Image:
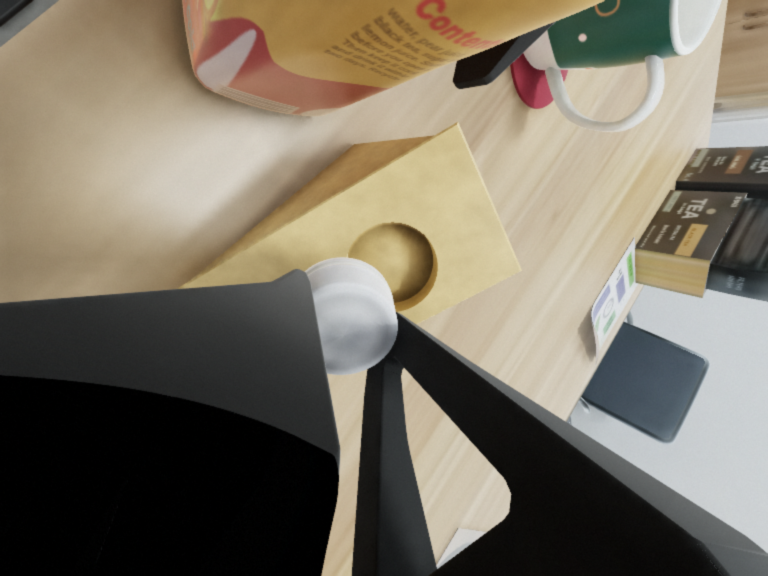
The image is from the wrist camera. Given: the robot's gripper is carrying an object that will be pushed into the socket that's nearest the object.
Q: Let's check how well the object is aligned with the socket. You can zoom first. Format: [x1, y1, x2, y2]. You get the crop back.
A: [200, 120, 470, 390]
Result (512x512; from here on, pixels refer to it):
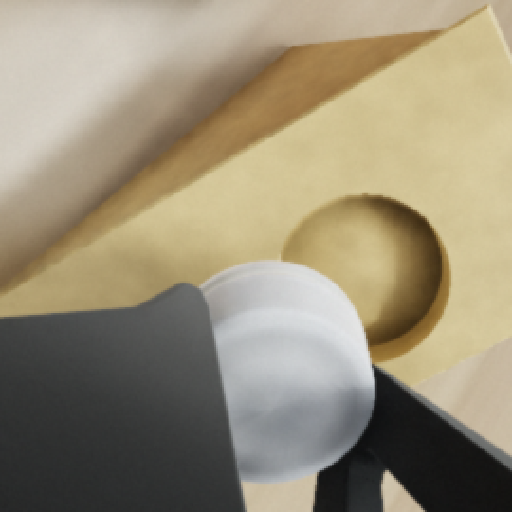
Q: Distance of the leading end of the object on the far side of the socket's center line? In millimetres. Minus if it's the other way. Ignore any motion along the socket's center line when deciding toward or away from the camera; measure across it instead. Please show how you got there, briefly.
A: Leading end at (269,348), socket at (363,283)
Gap along the axis ≈ 23.1 mm
Pushed straight in, it lands at (281,305)
Its miss has a component of 27.0 px further from the camera
Scale that way ≈ 4.96 px/mm
Offset = 27.0 / 4.96 = 5.4 mm
=> +5.4
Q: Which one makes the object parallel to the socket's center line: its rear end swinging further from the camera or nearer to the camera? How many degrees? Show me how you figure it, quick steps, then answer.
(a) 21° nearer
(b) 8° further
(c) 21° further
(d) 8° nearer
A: Leading end at (269,348)
10 mm back along its center line: (271,383)
If it were straight, that would be at (262,373)
The difference has a component of 9.1 px further from the camera
At about 6.4 px/mm, that's 9.1 / 6.4 = 1.4 mm
Its rear end leans asin(1.4 / 10) = 8° that way, so its leading end points nearer to the camera
=> d
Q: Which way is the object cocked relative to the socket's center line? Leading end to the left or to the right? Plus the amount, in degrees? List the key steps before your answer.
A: Leading end at (269,348)
10 mm back along its center line: (271,383)
If it were straight, that would be at (262,373)
The difference has a component of 9.5 px to the right
At about 7.02 px/mm, that's 9.5 / 7.02 = 1.4 mm
Its rear end leans asin(1.4 / 10) = 8° that way, so its leading end points to the left
=> 8° left
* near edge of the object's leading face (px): (273,260)
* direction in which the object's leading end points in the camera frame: [-0.15, -0.45, 0.88]
